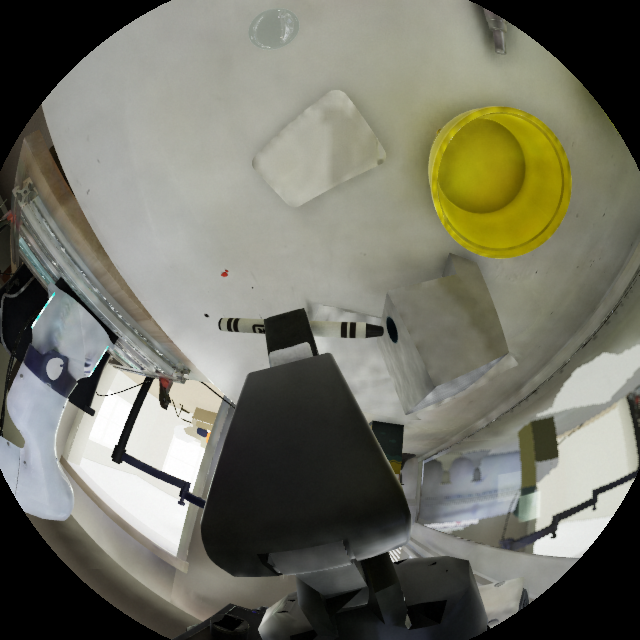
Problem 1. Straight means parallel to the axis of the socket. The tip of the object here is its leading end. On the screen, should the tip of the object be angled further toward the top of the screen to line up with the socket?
Yes
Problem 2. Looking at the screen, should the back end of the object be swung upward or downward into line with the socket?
downward
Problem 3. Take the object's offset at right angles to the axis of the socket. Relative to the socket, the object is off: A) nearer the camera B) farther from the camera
B
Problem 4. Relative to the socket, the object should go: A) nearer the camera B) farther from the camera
A
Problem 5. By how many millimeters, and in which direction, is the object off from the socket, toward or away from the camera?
5.1 mm away from the camera
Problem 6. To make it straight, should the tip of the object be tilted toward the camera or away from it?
The tip should be tilted 13° away from the camera.
